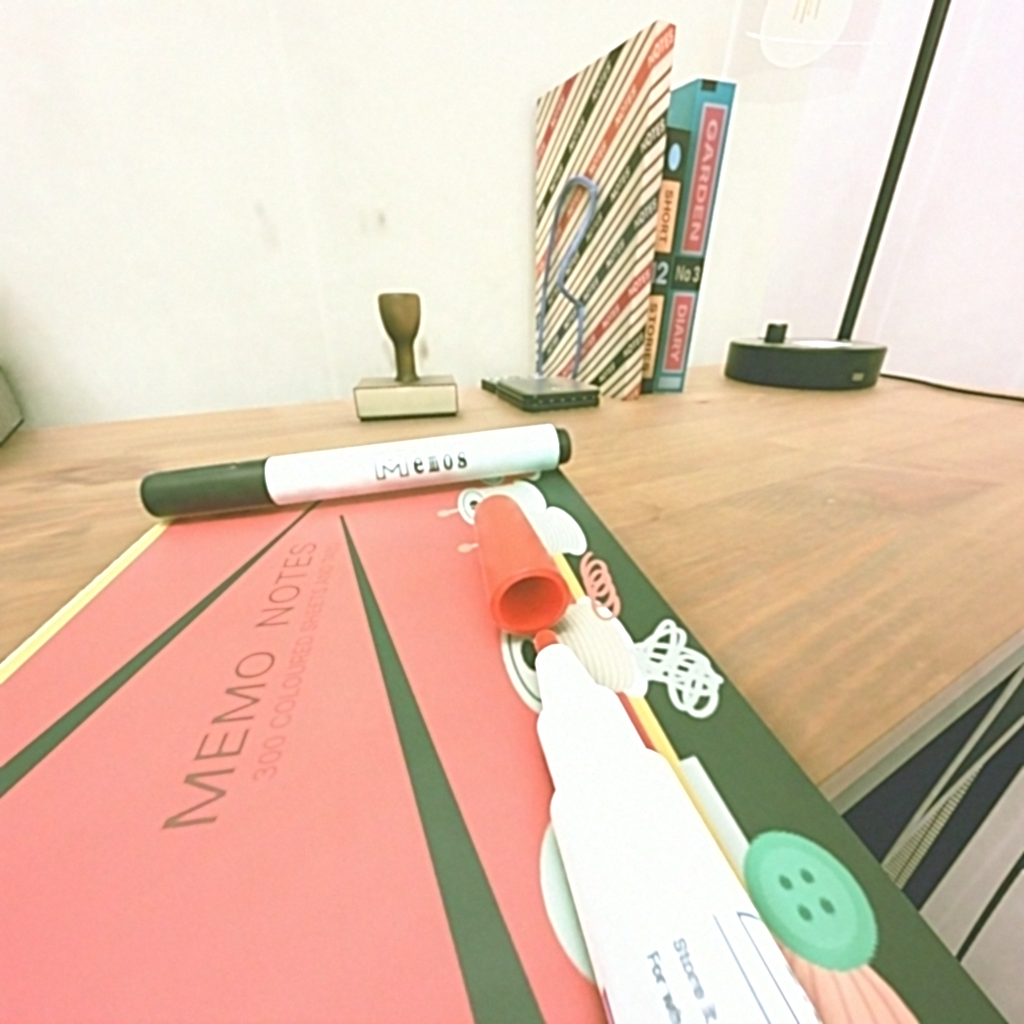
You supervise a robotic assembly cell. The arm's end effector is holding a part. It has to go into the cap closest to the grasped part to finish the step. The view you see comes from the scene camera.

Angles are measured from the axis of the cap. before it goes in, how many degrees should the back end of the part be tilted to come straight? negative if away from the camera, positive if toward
-3°
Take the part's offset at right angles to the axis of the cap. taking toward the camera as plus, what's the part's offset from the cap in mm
-3.8 mm
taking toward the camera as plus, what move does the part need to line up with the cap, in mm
+3.8 mm
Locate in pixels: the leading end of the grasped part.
[544, 637]
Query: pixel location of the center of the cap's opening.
[531, 603]
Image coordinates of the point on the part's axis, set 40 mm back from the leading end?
[657, 902]
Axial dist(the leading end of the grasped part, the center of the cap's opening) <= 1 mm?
no
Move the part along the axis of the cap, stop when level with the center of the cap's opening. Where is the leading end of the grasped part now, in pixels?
[536, 618]
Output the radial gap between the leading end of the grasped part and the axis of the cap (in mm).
3.8 mm
